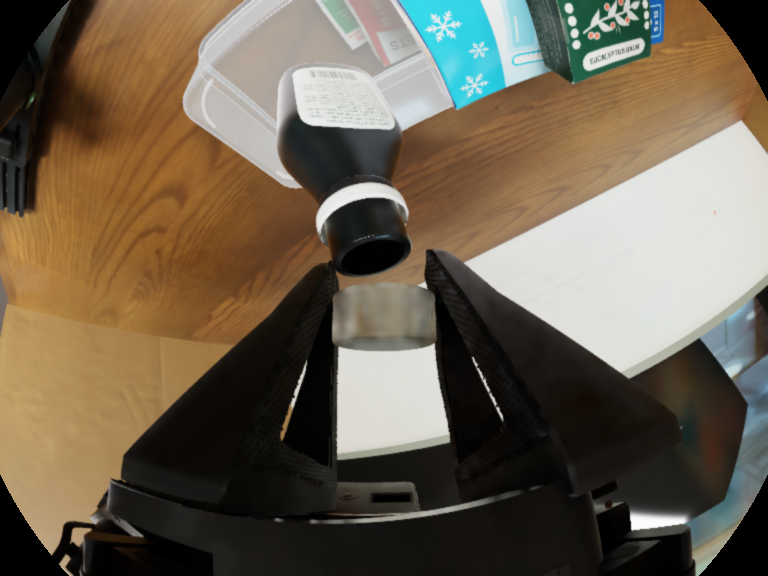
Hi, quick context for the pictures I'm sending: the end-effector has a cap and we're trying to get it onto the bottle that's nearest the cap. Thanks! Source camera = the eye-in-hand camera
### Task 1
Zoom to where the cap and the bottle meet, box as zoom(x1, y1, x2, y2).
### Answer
zoom(280, 210, 460, 390)
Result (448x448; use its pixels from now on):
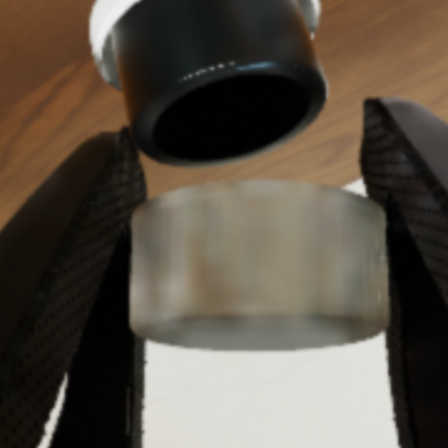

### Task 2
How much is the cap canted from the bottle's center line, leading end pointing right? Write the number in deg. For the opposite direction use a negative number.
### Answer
14

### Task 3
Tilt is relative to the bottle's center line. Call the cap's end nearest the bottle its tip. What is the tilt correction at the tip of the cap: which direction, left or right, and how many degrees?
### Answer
Left, 14°

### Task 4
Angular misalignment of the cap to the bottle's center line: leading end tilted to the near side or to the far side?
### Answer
near side

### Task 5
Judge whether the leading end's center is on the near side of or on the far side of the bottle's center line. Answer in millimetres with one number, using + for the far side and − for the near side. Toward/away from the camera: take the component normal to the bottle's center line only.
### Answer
4.7

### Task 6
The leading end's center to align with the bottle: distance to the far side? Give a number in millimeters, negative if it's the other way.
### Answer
-4.7
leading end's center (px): (258, 223)
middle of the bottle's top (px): (231, 121)
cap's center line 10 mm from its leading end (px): (259, 304)
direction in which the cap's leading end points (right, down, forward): [-0.01, -0.94, 0.34]
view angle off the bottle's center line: 61°

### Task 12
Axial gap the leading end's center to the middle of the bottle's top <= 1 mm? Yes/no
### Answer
no
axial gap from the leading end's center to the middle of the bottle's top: 11.9 mm
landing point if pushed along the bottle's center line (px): (235, 138)
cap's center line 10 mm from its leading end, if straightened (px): (280, 300)
